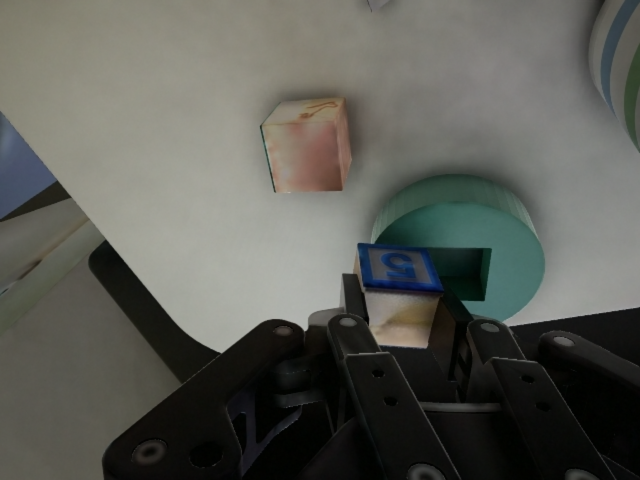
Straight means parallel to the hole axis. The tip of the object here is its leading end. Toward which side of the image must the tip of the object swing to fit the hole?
Right
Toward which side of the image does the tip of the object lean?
Left
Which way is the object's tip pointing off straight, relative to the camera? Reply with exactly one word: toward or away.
away
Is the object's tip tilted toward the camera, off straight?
No.
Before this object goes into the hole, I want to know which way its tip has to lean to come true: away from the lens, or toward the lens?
Toward the lens
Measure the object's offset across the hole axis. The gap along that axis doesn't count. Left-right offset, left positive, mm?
27 mm
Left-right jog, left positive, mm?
-27 mm
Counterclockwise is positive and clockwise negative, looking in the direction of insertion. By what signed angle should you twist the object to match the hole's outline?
+12°
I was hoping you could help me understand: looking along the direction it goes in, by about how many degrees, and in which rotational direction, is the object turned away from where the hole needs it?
12° clockwise
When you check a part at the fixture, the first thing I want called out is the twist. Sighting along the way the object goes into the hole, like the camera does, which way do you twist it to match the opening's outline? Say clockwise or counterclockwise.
counterclockwise
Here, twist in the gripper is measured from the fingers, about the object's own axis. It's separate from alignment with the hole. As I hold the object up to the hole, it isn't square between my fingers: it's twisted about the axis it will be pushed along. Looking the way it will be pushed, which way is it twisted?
Clockwise
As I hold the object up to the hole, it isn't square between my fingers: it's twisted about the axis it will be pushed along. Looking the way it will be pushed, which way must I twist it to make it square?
Counterclockwise
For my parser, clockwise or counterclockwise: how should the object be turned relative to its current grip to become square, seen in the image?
counterclockwise
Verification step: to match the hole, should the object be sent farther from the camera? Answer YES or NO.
YES
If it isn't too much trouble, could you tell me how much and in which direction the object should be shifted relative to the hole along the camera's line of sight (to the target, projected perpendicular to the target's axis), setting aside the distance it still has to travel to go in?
9 mm away from the camera
